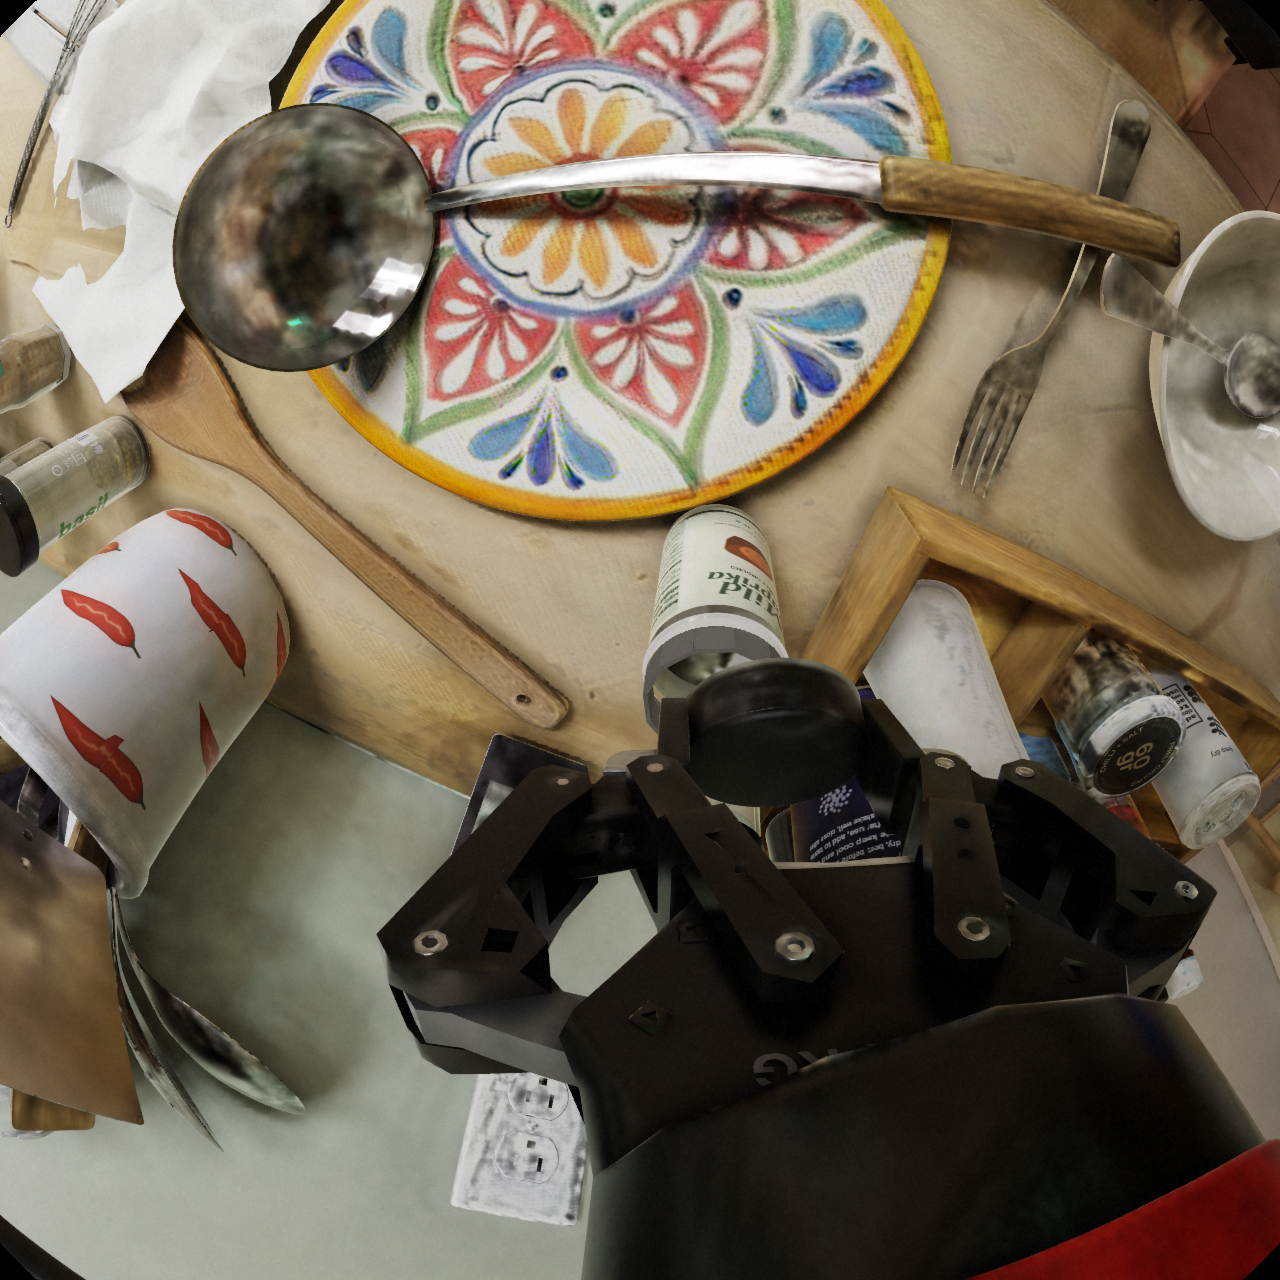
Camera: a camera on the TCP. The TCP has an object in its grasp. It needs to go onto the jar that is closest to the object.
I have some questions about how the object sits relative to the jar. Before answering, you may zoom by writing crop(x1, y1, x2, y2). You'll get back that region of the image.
crop(530, 470, 970, 910)
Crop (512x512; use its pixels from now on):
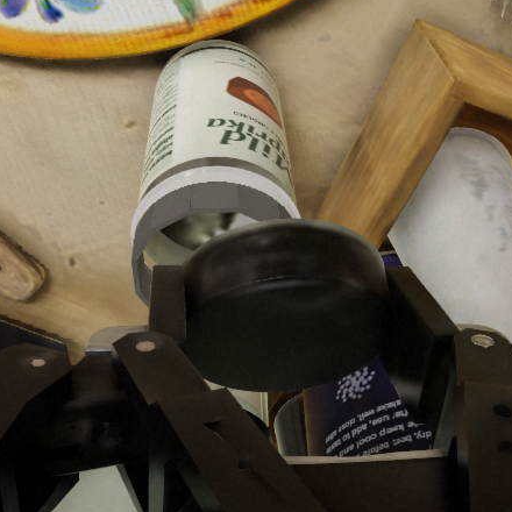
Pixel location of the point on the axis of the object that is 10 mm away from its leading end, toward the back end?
(283, 321)
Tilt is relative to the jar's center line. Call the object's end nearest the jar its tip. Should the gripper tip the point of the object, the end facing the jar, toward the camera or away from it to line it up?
Away from it
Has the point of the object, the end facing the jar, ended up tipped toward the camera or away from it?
Toward the camera
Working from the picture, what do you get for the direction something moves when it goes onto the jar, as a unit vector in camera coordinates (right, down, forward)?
[0.10, -0.58, 0.81]
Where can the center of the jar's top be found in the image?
(217, 276)
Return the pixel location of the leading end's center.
(280, 287)
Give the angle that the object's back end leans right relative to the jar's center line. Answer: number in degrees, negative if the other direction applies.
1
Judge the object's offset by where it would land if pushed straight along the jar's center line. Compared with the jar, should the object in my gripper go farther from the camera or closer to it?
It should go farther from the camera.
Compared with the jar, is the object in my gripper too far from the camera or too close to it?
It's too close to the camera.
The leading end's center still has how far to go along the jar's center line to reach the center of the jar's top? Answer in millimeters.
12.5 mm
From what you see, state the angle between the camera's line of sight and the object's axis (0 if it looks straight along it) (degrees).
55°
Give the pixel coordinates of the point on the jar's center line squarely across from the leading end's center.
(216, 309)
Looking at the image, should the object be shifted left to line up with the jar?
Yes
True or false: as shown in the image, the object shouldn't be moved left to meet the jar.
False
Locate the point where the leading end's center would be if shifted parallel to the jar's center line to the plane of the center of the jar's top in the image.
(276, 254)
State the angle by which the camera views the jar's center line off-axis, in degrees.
42°
